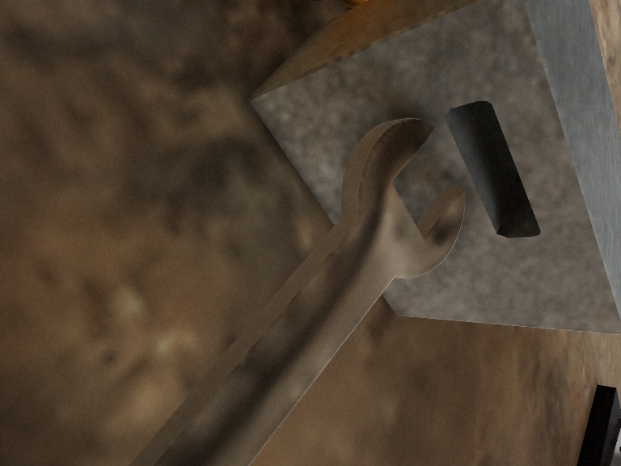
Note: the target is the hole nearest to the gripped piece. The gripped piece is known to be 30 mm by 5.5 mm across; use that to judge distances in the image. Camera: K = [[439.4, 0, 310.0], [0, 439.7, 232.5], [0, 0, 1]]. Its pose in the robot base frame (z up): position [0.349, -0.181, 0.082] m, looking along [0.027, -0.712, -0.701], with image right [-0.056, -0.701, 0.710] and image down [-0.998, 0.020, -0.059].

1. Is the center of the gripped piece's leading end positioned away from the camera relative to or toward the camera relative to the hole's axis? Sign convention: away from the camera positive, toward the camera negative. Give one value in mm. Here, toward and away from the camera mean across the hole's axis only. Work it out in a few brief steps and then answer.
Leading end at (441, 158), hole at (494, 177)
Gap along the axis ≈ 1.1 mm
Pushed straight in, it lands at (442, 155)
Its miss has a component of 2.8 px toward the camera
Scale that way ≈ 3.95 px/mm
Offset = 2.8 / 3.95 = 0.7 mm
Final answer: -0.7

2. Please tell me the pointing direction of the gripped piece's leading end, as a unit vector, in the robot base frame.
[0.67, -0.72, 0.21]

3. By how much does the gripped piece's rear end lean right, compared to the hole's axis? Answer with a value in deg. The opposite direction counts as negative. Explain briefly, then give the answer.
Leading end at (441, 158)
50 mm back along its center line: (282, 359)
If it were straight, that would be at (329, 378)
The difference has a component of 55.9 px left
At about 6.77 px/mm, that's 55.9 / 6.77 = 8.3 mm
Its rear end leans asin(8.3 / 50) = 10° that way, so its leading end points right
Final answer: -10

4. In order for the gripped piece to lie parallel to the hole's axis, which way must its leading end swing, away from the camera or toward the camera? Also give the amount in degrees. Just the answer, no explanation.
Away, 7°

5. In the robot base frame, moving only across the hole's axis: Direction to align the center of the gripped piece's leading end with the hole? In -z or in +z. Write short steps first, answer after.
Move right ≈ 10.8 mm, along [-0.45, -0.43, 0.78]
Move away from the camera ≈ 0.7 mm, along [-0.57, -0.54, -0.62]
z: 10.8 × 0.78 + 0.7 × -0.62 = 8.0 mm
Final answer: +z

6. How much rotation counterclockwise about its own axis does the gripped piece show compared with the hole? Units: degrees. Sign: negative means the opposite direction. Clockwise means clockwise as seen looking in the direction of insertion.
1

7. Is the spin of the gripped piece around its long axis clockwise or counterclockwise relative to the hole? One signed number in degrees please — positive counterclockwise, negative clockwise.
1

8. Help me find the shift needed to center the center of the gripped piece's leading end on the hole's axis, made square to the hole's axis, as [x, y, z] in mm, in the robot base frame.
[-5.3, -5.0, 8.0]

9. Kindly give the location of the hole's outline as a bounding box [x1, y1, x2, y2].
[446, 101, 539, 237]

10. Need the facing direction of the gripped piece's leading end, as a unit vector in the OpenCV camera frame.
[0.61, -0.69, 0.38]
